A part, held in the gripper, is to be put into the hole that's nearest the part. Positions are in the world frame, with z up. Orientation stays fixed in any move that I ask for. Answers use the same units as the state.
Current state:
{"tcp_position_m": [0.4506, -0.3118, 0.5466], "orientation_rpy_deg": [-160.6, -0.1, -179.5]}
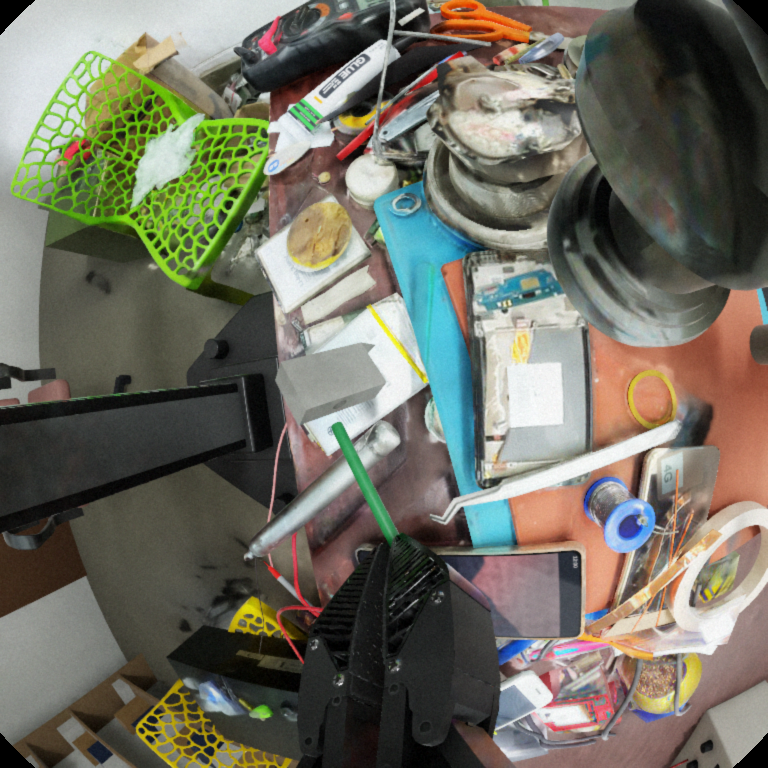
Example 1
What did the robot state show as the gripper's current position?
[0.4506, -0.3118, 0.5466]
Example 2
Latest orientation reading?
[-160.6, -0.1, -179.5]
